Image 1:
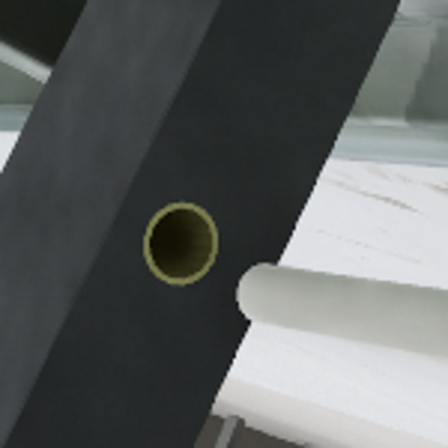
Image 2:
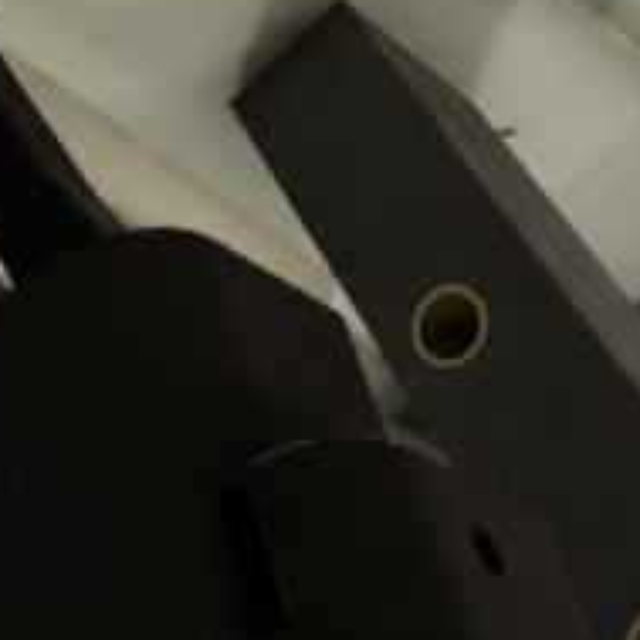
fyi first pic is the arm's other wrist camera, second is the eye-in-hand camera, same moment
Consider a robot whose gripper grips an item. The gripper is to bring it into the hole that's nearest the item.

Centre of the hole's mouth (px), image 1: (181, 243)
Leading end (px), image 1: (260, 293)
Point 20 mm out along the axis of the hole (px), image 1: (257, 258)
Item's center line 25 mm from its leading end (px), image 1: (385, 313)
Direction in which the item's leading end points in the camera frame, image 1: [-0.66, -0.09, 0.75]
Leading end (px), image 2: (314, 293)
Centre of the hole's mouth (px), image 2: (449, 325)
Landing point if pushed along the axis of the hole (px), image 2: (446, 376)
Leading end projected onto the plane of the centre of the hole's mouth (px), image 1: (138, 266)

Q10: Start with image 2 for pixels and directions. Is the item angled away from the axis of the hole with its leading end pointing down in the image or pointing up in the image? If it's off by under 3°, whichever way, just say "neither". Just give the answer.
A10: neither

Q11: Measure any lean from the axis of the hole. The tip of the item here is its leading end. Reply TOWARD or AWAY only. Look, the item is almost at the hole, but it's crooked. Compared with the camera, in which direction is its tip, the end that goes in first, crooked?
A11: TOWARD

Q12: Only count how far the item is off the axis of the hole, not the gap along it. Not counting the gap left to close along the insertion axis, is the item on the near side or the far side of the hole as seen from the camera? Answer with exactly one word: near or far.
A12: near

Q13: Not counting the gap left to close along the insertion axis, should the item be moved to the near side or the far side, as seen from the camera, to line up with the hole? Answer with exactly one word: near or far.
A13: far

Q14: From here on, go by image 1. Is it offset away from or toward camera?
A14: Toward

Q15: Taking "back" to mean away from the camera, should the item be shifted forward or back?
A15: back
